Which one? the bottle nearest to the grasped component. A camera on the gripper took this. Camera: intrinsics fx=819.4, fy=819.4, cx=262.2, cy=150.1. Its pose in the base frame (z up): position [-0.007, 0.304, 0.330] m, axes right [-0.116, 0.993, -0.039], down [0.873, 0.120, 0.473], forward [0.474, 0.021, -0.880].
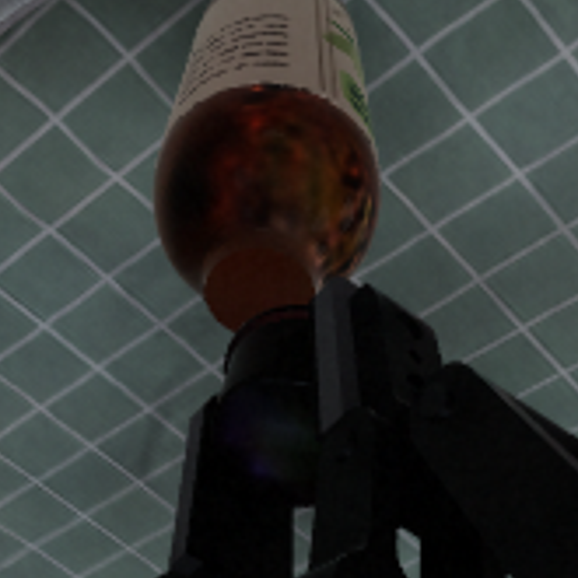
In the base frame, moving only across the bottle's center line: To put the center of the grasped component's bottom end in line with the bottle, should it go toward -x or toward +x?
+x
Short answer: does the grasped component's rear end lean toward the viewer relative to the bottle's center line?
Yes
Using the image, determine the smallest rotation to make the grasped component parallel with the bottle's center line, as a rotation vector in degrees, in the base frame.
[-9, 5, 0]
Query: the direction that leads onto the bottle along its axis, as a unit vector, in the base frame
[0.00, 0.00, -1.00]
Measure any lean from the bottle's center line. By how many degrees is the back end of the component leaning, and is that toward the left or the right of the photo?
8°, toward the left.
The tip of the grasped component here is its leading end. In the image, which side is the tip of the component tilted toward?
Right
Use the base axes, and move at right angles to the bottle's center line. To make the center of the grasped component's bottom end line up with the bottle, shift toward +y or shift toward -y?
-y
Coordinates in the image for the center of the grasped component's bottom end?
(306, 374)
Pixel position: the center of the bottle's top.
(259, 294)
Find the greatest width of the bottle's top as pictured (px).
112 px
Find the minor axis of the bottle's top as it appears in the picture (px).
88 px
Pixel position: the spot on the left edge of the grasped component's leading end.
(225, 364)
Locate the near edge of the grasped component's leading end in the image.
(310, 304)
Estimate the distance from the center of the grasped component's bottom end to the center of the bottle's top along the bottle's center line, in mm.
29 mm
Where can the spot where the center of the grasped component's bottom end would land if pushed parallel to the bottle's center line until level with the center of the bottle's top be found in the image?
(305, 286)
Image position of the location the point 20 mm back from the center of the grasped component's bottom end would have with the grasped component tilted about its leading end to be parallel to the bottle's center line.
(307, 453)
